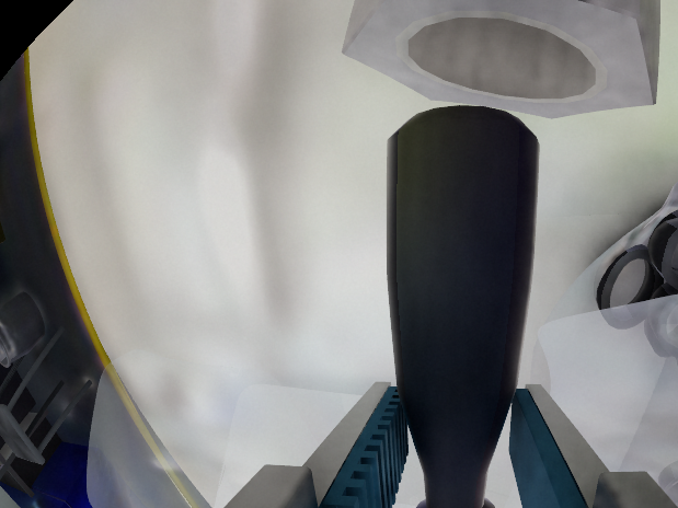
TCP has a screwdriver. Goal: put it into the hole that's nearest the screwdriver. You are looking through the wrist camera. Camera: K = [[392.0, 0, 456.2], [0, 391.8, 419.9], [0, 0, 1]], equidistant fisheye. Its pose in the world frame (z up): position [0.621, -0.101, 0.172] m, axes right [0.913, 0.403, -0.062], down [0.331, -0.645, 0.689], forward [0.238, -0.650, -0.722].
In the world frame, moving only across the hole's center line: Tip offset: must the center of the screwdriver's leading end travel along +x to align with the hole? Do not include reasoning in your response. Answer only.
yes

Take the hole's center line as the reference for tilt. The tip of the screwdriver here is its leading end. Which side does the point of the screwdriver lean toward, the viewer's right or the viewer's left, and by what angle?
The viewer's left, 7°

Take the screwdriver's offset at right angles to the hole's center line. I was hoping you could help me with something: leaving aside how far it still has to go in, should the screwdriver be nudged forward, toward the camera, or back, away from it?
forward

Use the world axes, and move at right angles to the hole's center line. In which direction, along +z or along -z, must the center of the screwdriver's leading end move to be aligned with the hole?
+z

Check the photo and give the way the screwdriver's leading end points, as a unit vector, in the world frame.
[-0.38, 0.86, -0.33]

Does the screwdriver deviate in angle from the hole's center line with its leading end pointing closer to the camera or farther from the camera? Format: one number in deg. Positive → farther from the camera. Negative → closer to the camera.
1

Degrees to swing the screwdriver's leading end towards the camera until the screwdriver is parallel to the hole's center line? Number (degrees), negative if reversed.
1

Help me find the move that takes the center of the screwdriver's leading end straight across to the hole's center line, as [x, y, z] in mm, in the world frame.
[4.1, 3.3, 5.7]

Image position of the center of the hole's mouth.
(503, 64)

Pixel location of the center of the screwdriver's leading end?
(466, 121)

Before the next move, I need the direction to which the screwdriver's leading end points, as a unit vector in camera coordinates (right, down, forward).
[0.02, -0.91, -0.41]

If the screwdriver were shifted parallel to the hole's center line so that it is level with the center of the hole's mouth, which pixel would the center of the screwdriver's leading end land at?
(474, 73)

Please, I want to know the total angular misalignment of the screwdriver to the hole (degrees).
7

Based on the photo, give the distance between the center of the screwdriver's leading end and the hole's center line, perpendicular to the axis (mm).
7.8
